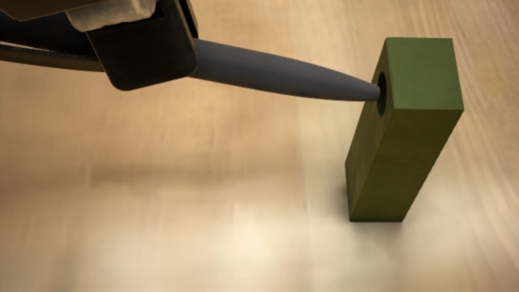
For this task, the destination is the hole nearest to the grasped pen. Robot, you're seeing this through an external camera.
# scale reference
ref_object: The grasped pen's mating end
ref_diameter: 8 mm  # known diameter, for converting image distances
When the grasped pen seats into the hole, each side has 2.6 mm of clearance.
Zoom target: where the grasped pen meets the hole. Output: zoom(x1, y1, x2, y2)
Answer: zoom(250, 0, 420, 170)
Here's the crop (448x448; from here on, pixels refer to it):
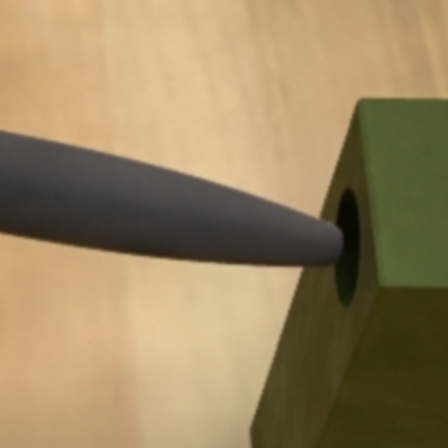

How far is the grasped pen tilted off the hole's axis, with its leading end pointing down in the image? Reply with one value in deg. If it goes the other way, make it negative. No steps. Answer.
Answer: 9

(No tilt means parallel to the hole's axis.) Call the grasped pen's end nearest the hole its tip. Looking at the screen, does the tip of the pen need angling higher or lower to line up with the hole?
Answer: Higher

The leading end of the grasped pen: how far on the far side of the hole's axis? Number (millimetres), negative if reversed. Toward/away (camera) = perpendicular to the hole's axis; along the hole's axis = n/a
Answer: -7.9

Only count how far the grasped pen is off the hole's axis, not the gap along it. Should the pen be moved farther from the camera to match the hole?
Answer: Yes

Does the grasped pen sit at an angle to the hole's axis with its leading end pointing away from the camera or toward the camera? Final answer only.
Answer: away

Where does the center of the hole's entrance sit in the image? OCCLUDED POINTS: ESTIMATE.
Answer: (346, 247)

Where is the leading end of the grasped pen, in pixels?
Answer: (337, 247)

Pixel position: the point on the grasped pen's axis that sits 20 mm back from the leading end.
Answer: (160, 214)

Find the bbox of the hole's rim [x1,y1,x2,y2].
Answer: [334, 186, 360, 308]

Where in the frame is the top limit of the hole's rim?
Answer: (348, 186)

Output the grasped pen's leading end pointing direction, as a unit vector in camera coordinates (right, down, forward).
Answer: [0.95, 0.15, 0.29]

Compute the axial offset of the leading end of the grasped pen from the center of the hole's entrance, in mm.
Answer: 2.7

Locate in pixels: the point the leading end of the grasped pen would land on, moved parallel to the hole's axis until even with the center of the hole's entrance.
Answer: (362, 247)

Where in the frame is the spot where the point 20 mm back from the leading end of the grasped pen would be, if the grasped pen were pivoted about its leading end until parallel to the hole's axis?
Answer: (147, 245)
